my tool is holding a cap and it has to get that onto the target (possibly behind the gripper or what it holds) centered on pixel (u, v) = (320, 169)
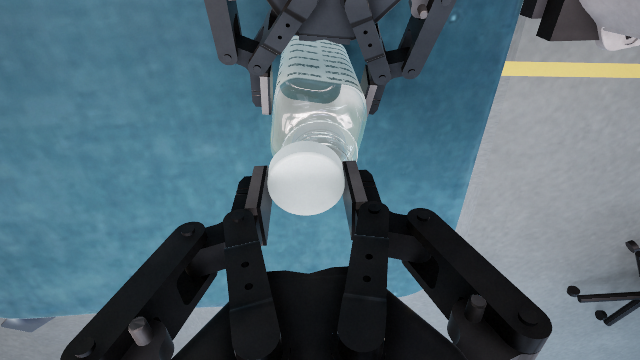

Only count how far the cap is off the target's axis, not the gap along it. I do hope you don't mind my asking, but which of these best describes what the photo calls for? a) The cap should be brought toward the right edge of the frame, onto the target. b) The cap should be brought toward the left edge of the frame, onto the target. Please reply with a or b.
a
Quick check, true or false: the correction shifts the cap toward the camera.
False
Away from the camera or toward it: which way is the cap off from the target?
toward
